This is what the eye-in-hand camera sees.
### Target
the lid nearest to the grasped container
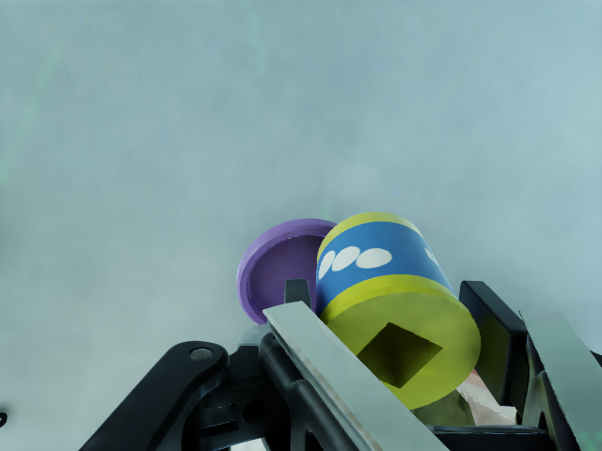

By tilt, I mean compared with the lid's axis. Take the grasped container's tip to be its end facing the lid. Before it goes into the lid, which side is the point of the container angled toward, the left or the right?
It's angled toward the right.
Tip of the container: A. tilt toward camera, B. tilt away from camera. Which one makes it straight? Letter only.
B
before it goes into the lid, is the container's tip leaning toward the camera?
yes
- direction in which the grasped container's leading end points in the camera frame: [-0.03, -0.54, 0.84]
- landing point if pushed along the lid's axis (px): (365, 244)
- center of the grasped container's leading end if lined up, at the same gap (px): (308, 297)
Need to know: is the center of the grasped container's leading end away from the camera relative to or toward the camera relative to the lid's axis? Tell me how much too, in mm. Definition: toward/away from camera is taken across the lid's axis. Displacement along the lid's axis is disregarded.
toward, 9 mm
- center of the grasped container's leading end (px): (370, 255)
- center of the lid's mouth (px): (305, 285)
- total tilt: 6 degrees
